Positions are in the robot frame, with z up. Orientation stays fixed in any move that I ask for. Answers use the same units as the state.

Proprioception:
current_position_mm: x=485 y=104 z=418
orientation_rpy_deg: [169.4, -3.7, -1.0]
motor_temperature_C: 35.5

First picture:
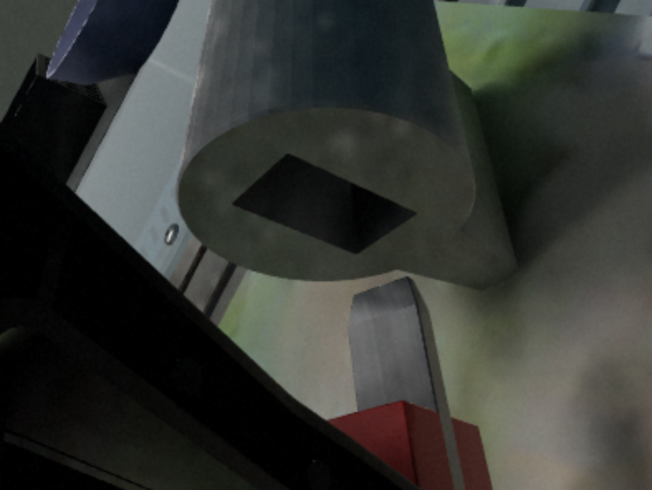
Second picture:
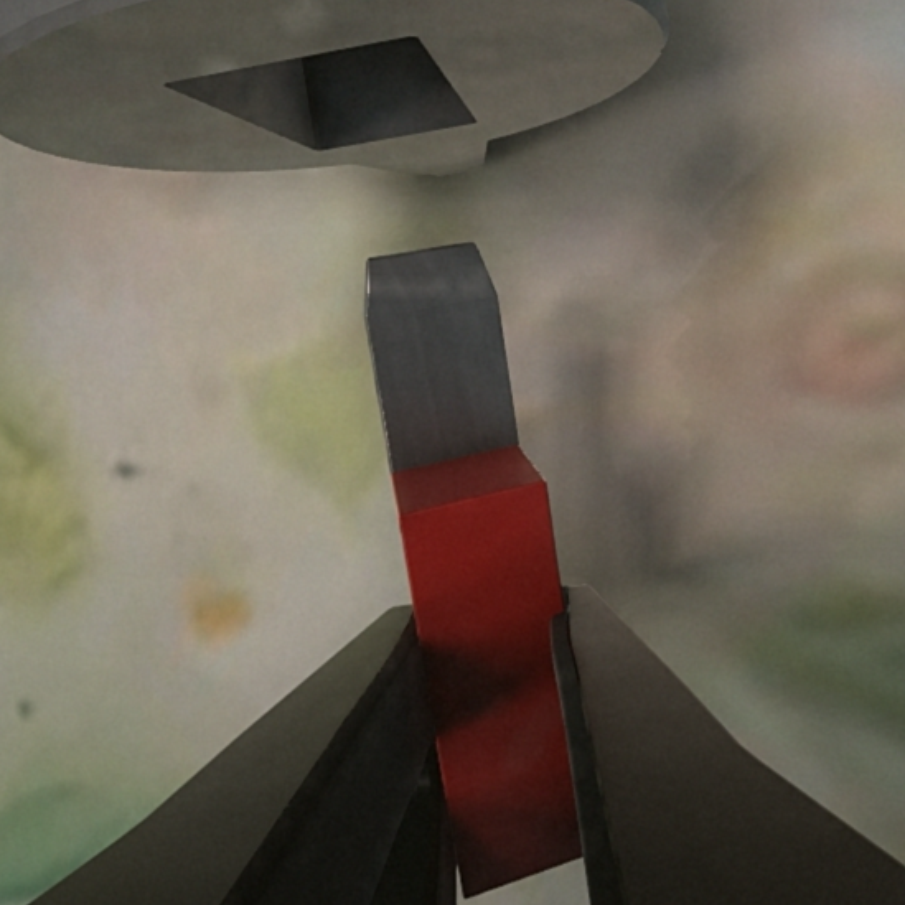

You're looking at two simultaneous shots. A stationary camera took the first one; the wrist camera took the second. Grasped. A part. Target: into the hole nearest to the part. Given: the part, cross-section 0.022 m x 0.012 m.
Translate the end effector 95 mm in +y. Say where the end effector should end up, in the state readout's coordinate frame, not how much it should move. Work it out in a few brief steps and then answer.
Now at x=485 y=104 z=418
Move by x=0 y=95 z=0
x: 485 + 0 = 485
y: 104 + 95 = 199
z: 418 + 0 = 418
So: x=485 y=199 z=418
